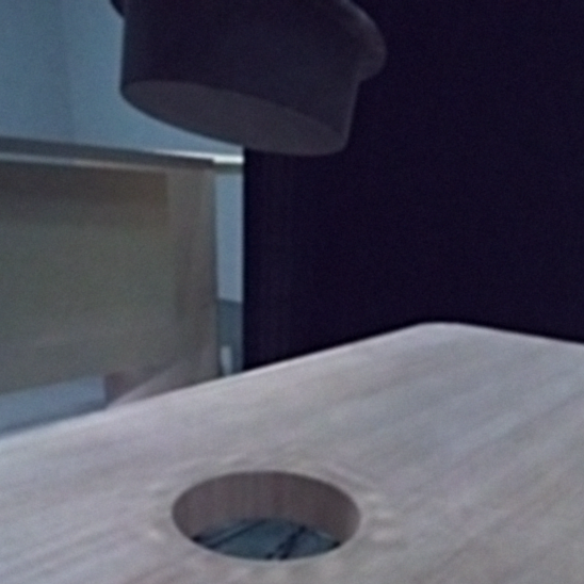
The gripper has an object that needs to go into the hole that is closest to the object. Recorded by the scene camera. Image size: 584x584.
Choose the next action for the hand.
Tilt the object's back end 9 degrees left and 7 degrees towards the camera, pivoting on its lower end. Move the object 8.2 mm right and 12.3 mm towards the camera. Then push it straight in.

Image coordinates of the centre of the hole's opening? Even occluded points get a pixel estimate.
(267, 508)

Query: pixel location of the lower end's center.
(234, 123)

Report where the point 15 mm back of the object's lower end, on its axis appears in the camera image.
(248, 22)

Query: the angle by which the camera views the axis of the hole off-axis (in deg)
62 degrees

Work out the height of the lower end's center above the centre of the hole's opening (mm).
75.0 mm

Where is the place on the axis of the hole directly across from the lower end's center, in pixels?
(281, 118)

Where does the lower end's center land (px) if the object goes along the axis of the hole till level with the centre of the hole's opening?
(234, 484)
